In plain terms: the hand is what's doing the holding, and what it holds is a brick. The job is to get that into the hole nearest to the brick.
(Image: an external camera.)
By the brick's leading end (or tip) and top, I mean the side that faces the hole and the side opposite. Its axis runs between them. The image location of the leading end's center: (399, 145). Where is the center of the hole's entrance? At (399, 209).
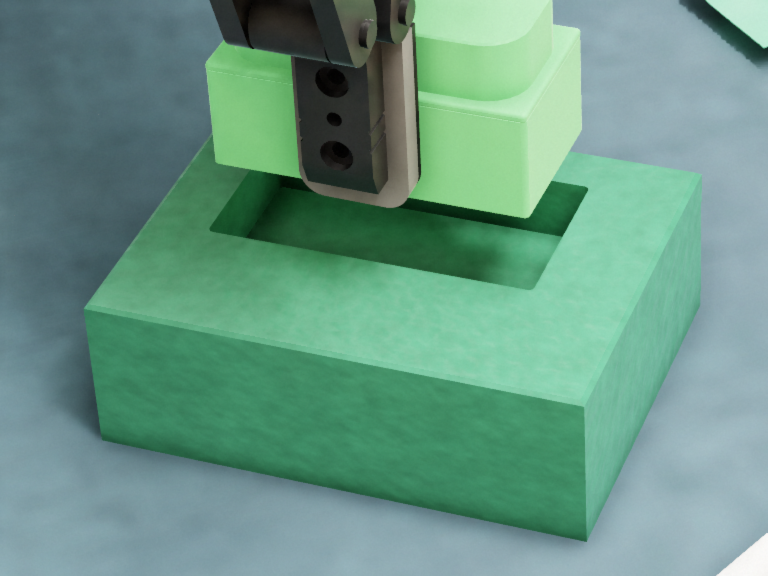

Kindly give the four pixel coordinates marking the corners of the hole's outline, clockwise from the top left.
(275, 133), (589, 187), (532, 290), (207, 230)
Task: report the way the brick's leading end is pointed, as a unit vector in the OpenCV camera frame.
[0.05, 0.81, 0.59]
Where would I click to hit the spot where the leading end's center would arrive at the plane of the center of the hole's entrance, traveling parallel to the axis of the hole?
(403, 216)
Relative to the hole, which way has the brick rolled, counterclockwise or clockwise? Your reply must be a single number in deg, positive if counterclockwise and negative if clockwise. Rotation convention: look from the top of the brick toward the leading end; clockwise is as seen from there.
-1
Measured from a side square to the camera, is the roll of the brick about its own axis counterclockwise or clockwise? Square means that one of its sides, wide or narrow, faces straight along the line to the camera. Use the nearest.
Clockwise
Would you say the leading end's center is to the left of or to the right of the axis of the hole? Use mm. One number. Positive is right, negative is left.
0.7
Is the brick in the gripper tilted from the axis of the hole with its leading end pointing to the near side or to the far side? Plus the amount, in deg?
Near side, 1°
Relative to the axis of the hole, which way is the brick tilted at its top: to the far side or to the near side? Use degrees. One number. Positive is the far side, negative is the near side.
1
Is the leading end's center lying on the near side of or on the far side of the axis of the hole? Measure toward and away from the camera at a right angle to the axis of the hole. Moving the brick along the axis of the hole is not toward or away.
Near side
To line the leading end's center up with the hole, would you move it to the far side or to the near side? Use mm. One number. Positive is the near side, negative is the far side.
-2.7
